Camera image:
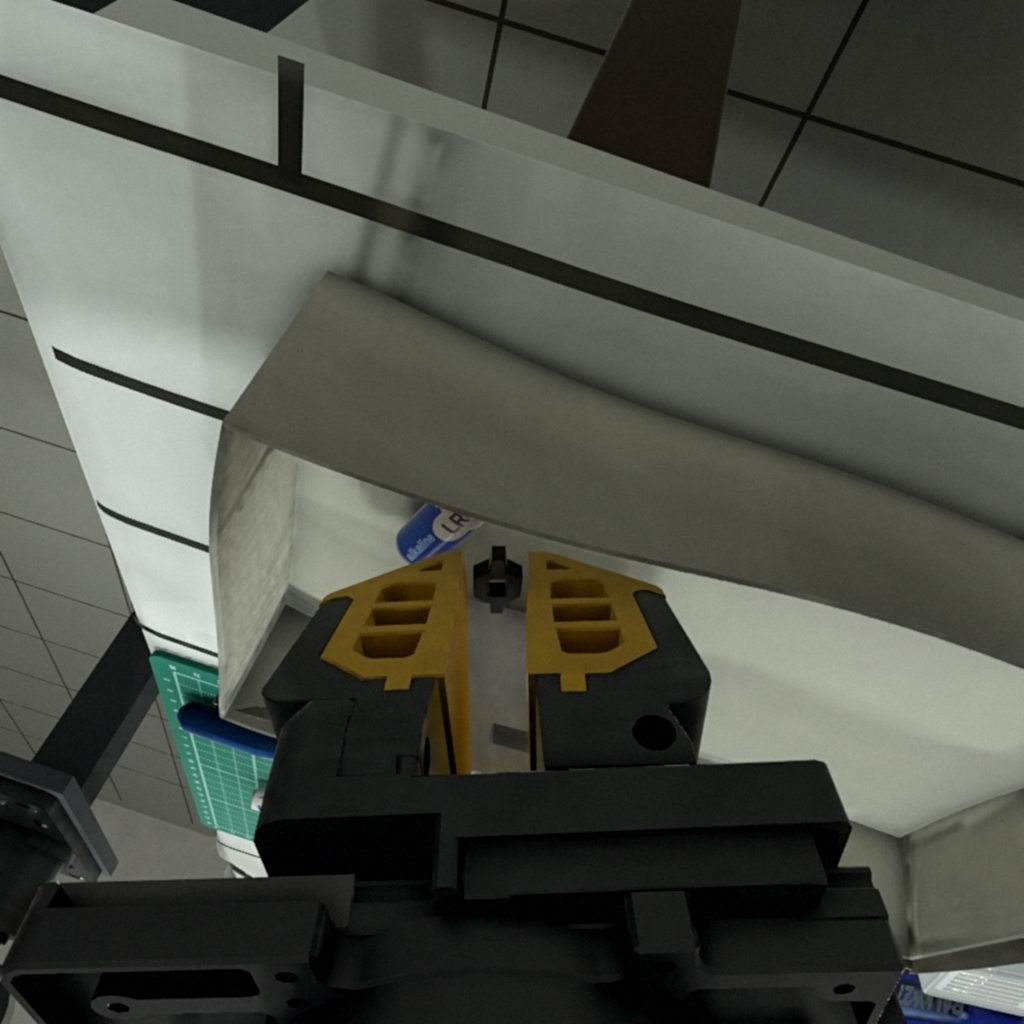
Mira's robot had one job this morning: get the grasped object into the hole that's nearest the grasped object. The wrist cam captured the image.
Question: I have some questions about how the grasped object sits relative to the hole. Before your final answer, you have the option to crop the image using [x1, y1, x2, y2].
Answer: [360, 520, 660, 820]
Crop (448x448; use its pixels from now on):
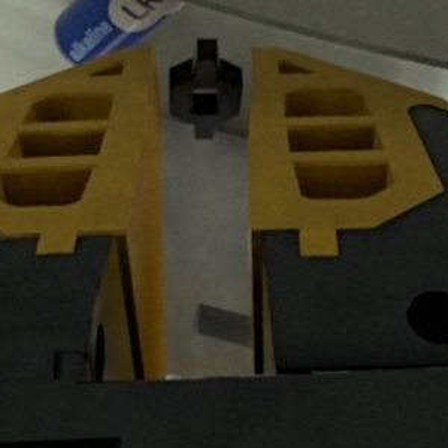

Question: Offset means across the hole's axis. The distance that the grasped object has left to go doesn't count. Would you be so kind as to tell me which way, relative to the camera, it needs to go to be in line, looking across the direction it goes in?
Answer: Toward the camera

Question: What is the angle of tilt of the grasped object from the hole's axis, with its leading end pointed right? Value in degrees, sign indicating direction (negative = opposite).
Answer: 0

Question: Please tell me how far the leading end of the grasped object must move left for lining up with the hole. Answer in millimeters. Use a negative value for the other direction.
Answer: -6.9

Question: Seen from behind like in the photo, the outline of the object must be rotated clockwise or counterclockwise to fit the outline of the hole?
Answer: clockwise

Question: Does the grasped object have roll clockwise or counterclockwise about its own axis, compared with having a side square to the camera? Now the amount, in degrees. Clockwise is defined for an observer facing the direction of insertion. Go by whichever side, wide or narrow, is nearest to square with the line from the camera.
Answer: Counterclockwise, 3°

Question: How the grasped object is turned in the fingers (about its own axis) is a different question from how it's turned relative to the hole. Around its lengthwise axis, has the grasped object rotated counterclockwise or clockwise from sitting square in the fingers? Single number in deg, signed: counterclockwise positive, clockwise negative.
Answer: 0

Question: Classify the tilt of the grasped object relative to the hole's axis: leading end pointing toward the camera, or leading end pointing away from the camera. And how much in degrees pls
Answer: Away, 5°

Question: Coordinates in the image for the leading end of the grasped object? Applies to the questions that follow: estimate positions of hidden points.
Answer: [203, 129]

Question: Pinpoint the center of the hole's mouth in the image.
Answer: [229, 326]

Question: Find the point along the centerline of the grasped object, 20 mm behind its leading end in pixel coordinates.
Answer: [206, 63]

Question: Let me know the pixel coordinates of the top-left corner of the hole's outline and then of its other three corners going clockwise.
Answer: [198, 302], [269, 321], [261, 350], [189, 331]

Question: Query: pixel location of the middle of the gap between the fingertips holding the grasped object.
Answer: [204, 84]

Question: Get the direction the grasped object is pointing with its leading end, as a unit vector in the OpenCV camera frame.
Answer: [-0.04, 0.59, 0.81]

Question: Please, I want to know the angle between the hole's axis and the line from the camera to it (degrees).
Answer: 25°

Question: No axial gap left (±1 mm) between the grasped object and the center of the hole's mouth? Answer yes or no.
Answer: No

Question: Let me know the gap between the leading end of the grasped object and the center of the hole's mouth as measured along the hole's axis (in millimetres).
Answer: 29.5 mm

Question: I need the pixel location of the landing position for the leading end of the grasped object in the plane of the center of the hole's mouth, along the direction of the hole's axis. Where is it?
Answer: [198, 222]
